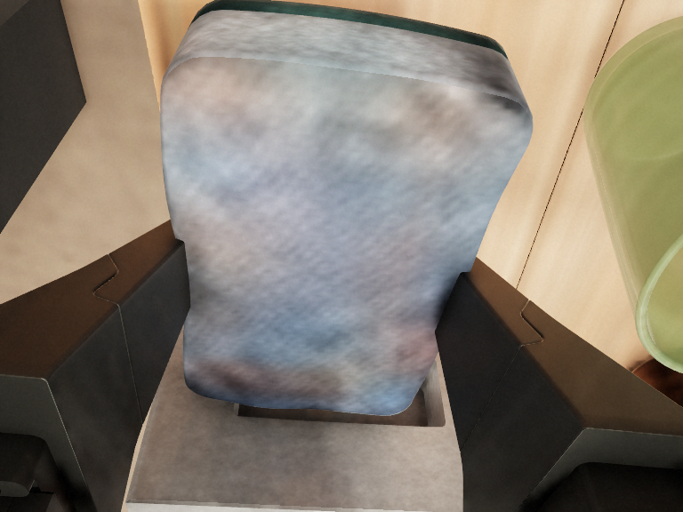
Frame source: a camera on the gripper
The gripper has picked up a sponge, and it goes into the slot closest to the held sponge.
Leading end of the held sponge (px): (300, 375)
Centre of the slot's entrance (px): (341, 384)
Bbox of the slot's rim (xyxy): [232, 343, 446, 428]
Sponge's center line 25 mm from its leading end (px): (308, 326)
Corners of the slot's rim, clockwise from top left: (243, 343), (435, 356), (446, 428), (232, 416)
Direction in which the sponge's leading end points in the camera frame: [-0.14, 0.70, 0.70]
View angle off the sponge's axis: 33°
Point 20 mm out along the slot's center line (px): (348, 347)
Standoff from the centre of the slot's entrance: 8 mm
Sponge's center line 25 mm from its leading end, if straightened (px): (307, 324)
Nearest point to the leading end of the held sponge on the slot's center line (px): (344, 370)
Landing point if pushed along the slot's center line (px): (299, 389)

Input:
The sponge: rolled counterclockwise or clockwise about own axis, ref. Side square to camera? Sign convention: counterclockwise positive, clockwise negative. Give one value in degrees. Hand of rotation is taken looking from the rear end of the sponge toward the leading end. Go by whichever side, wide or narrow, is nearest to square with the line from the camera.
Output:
4

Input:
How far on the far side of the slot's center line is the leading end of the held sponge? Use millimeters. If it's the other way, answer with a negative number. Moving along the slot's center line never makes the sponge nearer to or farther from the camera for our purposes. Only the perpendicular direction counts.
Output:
-5

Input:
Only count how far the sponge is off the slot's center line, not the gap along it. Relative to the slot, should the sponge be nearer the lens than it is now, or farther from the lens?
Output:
Farther

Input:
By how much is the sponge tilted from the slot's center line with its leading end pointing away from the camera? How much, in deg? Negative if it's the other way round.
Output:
1

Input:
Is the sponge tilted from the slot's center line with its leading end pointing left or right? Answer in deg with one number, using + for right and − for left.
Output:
-1

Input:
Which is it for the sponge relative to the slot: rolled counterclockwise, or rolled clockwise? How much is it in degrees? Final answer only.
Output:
Clockwise, 1°

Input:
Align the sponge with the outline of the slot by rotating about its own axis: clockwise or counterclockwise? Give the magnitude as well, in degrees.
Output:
Counterclockwise, 1°
